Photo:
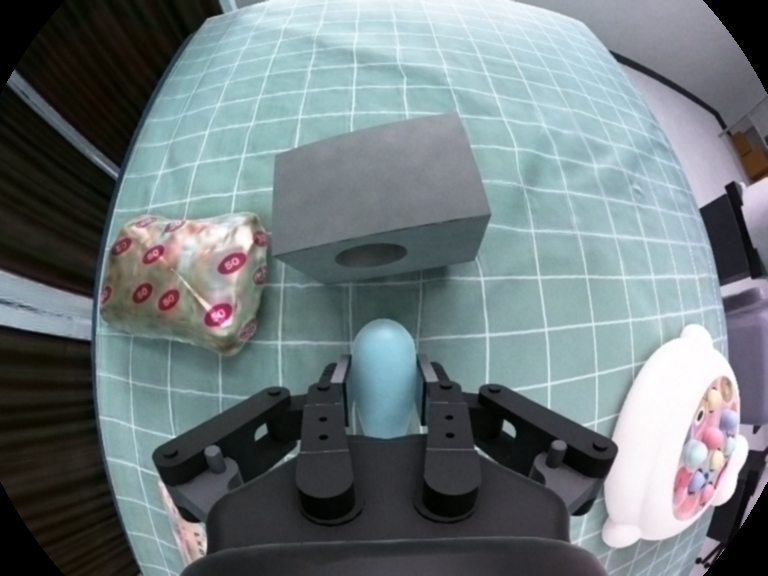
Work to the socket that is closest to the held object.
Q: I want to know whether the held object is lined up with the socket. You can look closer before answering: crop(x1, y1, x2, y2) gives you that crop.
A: crop(240, 170, 540, 470)
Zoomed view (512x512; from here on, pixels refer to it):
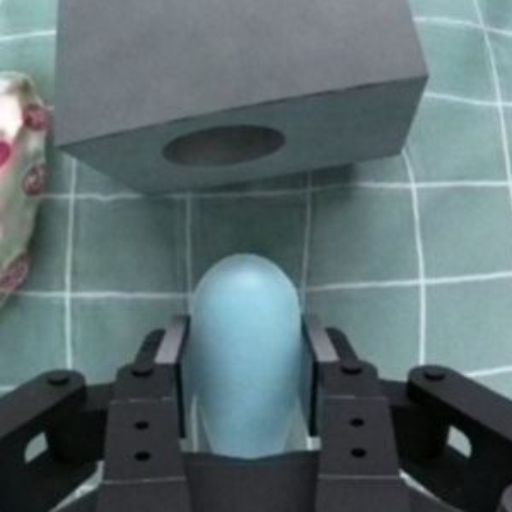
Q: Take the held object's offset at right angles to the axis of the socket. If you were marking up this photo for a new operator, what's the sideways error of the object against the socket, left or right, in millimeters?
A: Right, 2.0 mm
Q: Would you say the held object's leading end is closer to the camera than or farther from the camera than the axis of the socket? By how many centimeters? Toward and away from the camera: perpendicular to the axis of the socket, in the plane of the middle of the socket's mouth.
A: Farther, 0.26 cm
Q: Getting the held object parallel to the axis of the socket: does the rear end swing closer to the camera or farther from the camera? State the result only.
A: Closer
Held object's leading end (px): [244, 254]
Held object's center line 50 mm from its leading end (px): [247, 425]
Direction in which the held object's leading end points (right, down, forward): [-0.02, -0.99, 0.17]
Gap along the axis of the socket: 3.15 cm
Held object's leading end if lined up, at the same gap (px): [236, 253]
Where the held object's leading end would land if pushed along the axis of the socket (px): [231, 150]
